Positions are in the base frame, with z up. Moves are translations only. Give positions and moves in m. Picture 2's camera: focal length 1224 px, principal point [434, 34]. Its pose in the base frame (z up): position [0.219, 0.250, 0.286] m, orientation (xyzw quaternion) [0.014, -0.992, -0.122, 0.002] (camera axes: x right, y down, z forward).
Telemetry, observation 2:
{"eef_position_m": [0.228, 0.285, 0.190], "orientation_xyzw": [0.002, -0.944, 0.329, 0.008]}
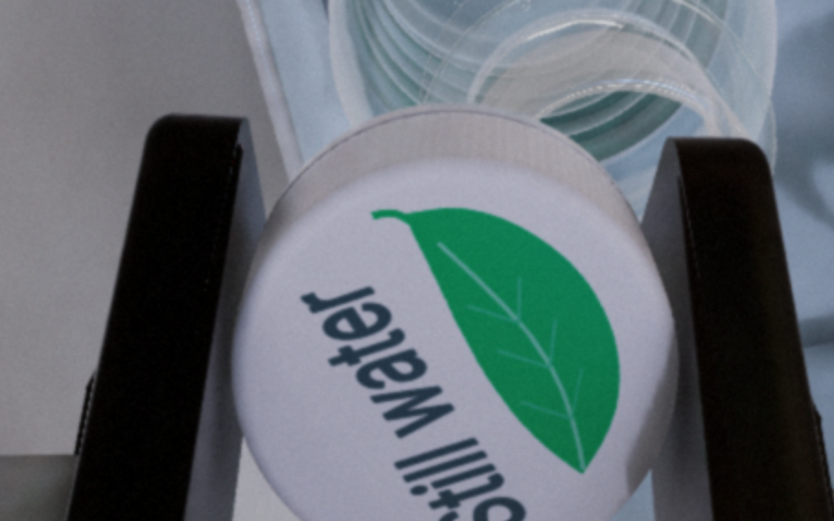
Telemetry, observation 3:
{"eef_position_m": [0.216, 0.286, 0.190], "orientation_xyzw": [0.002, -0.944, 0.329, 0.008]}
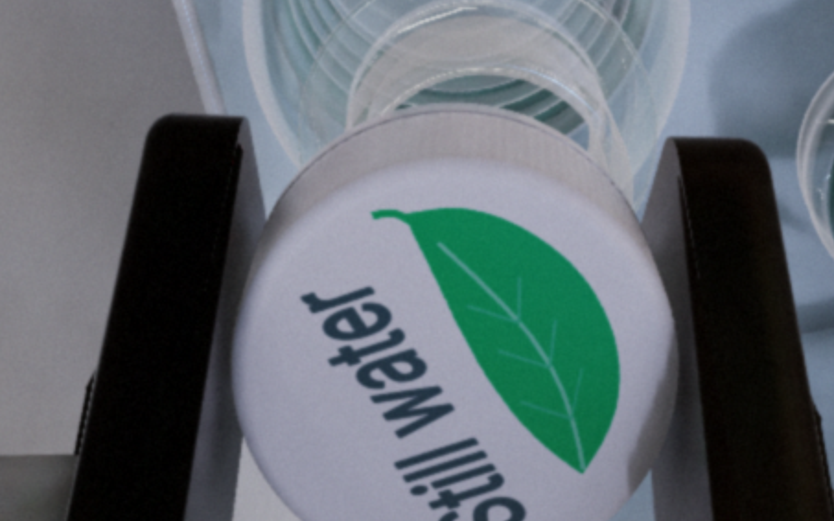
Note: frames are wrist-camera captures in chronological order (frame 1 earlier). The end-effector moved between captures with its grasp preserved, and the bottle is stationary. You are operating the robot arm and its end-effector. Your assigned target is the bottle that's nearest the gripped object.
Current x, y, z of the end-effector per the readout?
[0.216, 0.286, 0.190]
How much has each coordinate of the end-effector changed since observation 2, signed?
[-0.012, 0.001, 0.000]
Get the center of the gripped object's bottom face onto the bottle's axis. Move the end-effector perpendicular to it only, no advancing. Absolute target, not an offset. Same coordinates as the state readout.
[0.213, 0.279, 0.190]
